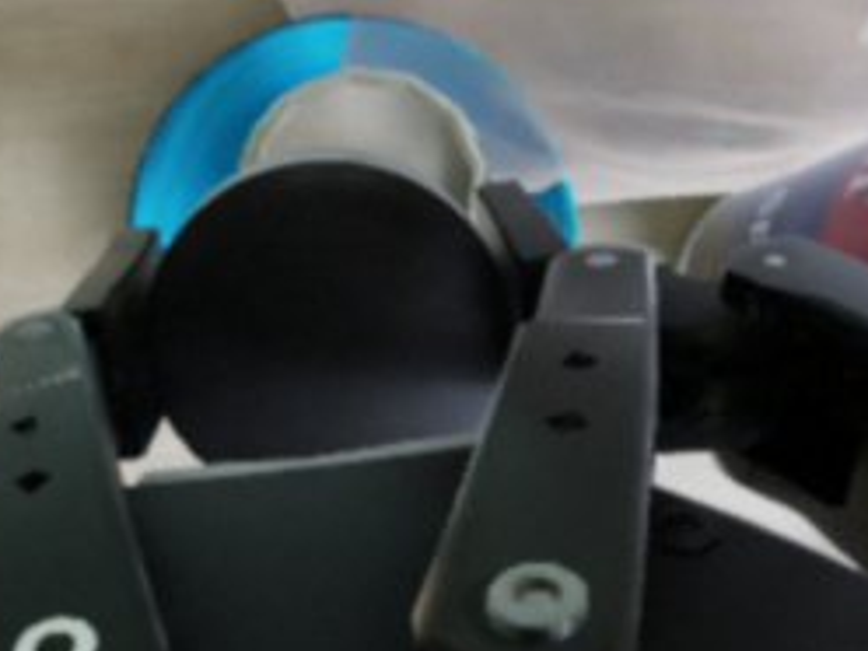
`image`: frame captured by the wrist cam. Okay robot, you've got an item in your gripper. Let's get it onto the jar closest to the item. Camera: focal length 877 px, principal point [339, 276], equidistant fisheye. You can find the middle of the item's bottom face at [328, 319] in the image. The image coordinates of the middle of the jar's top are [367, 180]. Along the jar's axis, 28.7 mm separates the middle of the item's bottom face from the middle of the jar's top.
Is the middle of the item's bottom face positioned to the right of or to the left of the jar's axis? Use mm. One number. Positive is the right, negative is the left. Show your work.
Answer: Leading end at [328, 319], jar at [367, 180]
Gap along the axis ≈ 28.7 mm
Pushed straight on, it lands at [329, 324]
Its miss has a component of 38.5 px to the left
Scale that way ≈ 5.6 px/mm
Offset = 38.5 / 5.6 = 6.9 mm
=> -6.9
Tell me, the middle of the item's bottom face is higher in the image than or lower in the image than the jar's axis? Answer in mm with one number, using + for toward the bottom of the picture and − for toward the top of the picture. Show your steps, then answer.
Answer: Leading end at [328, 319], jar at [367, 180]
Gap along the axis ≈ 28.7 mm
Pushed straight on, it lands at [329, 324]
Its miss has a component of 144.5 px toward the bottom of the picture
Scale that way ≈ 5.56 px/mm
Offset = 144.5 / 5.56 = 26.0 mm
=> 26.0
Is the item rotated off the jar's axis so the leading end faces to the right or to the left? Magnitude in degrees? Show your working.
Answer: Leading end at [328, 319]
10 mm back along its center line: [327, 342]
If it were straight, that would be at [328, 317]
The difference has a component of 0.4 px to the left
At about 7.48 px/mm, that's 0.4 / 7.48 = 0.1 mm
Its back end leans asin(0.1 / 10) = 1° that way, so its leading end points to the right
=> right, 1 deg
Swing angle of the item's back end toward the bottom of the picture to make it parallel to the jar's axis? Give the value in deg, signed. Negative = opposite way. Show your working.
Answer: Leading end at [328, 319]
10 mm back along its center line: [327, 342]
If it were straight, that would be at [328, 317]
The difference has a component of 25.0 px toward the bottom of the picture
At about 7.47 px/mm, that's 25.0 / 7.47 = 3.3 mm
Its back end leans asin(3.3 / 10) = 19° that way, so its leading end points toward the top of the picture
=> -19
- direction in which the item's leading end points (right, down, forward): [0.00, -0.26, 0.97]
